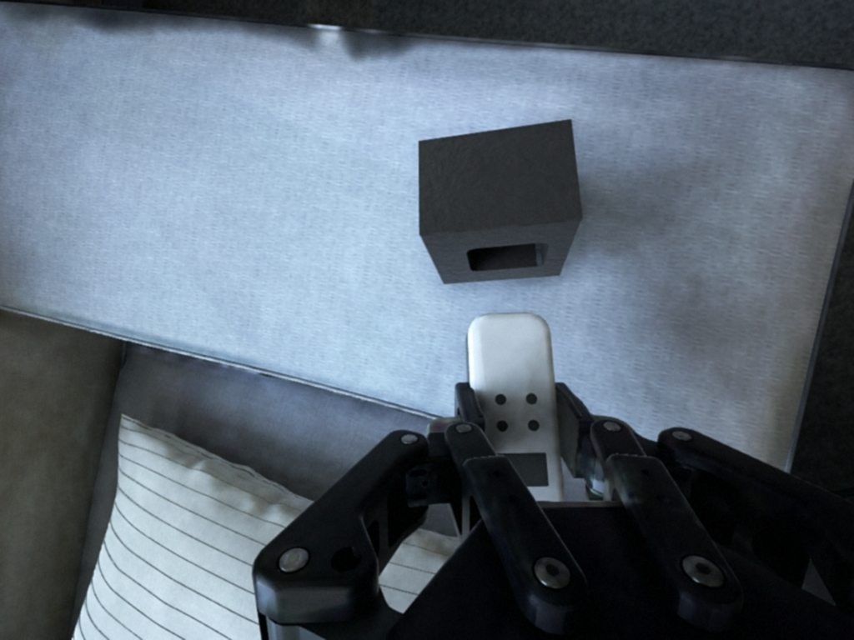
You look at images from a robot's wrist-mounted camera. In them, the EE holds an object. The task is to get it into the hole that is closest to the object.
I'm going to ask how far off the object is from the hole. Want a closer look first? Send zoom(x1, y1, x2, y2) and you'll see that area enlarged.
zoom(400, 200, 690, 490)
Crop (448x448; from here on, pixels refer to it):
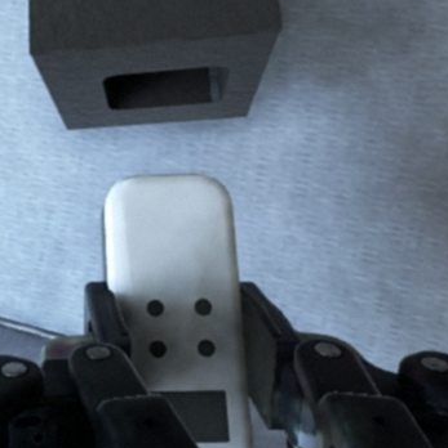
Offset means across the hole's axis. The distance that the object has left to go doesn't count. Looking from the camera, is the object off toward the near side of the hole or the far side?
Far side
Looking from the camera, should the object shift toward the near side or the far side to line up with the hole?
Near side
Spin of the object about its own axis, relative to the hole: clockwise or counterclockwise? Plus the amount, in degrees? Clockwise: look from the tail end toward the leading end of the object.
Clockwise, 10 degrees
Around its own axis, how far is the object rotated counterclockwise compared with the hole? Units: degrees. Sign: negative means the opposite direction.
-10
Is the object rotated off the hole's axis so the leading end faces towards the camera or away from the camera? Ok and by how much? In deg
Towards, 1 degree
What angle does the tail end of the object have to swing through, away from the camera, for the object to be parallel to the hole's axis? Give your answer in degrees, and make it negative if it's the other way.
-1
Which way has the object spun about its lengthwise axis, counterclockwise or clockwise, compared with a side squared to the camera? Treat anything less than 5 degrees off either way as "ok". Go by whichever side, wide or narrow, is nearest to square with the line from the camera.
Clockwise
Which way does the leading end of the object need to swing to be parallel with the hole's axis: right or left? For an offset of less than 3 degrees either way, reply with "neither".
neither
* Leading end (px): x=160, y=182
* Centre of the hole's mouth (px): x=164, y=89
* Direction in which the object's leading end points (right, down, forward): [-0.02, -0.98, 0.22]
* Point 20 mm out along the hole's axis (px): x=168, y=155
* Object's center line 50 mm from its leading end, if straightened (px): x=171, y=362
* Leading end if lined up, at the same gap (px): x=170, y=180
